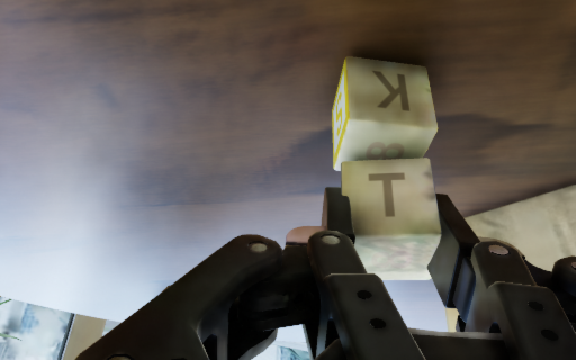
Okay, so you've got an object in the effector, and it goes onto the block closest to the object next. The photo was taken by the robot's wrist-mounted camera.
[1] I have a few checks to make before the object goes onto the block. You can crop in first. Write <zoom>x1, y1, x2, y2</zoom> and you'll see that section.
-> <zoom>280, 70, 510, 300</zoom>
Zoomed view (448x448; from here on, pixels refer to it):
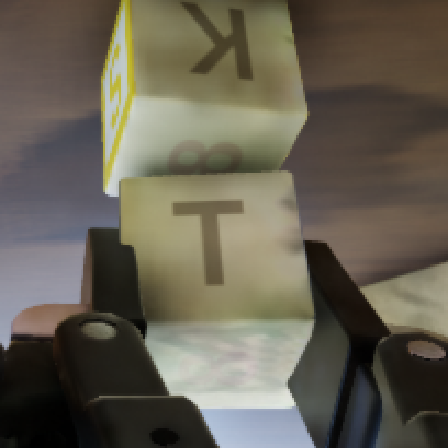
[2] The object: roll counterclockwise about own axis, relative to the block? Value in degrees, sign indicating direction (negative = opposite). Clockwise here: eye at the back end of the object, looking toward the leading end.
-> 13
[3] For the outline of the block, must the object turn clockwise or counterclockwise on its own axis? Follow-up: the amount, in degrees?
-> 13 degrees clockwise
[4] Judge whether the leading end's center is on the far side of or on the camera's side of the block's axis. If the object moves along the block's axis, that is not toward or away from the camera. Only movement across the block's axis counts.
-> far side
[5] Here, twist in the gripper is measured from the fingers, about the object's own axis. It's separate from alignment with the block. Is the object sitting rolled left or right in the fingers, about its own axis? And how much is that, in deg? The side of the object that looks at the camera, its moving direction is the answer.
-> 9 degrees left
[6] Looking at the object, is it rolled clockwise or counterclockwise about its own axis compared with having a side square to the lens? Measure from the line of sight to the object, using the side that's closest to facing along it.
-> clockwise
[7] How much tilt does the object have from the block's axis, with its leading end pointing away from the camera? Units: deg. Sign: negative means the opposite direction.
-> 4
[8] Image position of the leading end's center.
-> [201, 224]
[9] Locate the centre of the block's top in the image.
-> [200, 159]
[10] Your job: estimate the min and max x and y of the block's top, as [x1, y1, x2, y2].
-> [102, 94, 312, 215]
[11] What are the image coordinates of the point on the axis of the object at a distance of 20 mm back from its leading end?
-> [209, 315]
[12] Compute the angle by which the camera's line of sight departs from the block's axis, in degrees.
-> 52
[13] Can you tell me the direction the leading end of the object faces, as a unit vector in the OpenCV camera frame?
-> [0.05, -0.78, 0.62]
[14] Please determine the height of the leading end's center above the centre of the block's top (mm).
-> 3
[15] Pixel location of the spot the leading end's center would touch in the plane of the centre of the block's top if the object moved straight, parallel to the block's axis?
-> [200, 212]
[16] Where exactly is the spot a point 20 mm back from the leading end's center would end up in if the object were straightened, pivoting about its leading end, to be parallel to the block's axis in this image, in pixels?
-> [208, 319]
